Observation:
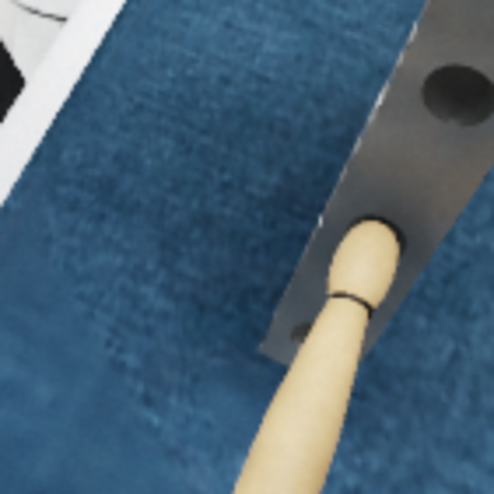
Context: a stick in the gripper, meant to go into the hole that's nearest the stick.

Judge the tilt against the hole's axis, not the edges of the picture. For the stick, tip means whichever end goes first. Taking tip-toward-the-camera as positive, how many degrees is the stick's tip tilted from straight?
15 degrees

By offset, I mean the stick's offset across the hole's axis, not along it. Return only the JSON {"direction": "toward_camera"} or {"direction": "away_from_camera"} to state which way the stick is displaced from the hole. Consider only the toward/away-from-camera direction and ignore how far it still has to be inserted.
{"direction": "toward_camera"}

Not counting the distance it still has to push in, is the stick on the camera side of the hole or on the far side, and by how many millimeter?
On the camera side, 9.6 mm.
